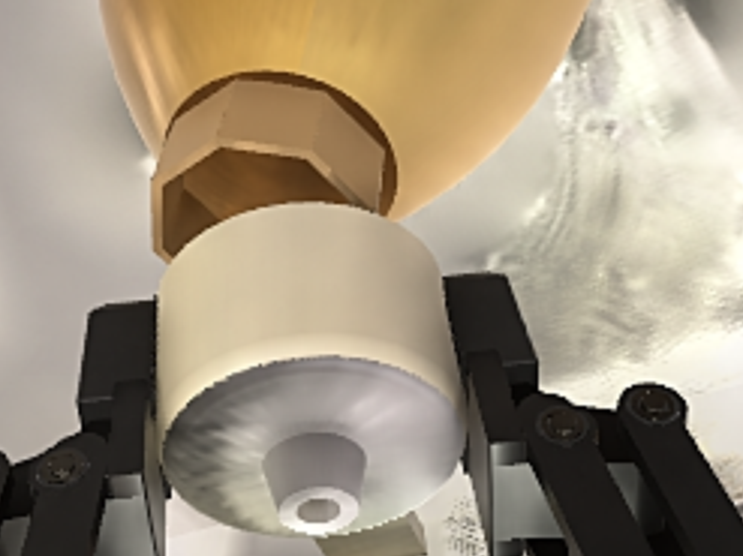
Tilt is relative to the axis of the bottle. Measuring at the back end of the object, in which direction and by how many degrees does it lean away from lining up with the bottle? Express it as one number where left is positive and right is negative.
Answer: -13°
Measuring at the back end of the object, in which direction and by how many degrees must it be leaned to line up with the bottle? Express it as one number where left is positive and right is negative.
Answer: +13°
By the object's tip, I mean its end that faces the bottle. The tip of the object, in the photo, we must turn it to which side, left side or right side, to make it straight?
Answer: right
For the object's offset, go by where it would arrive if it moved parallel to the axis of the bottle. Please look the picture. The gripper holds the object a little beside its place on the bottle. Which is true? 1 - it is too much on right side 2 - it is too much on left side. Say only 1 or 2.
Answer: 1
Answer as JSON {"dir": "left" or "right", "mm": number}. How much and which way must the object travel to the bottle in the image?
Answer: {"dir": "left", "mm": 7.0}
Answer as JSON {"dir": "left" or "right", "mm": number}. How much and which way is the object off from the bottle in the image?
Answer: {"dir": "right", "mm": 7.0}
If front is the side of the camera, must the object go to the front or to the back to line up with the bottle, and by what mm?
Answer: To the front, 4.0 mm.
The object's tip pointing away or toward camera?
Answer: toward
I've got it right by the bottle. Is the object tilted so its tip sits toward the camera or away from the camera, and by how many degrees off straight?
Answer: Tip toward the camera, 2°
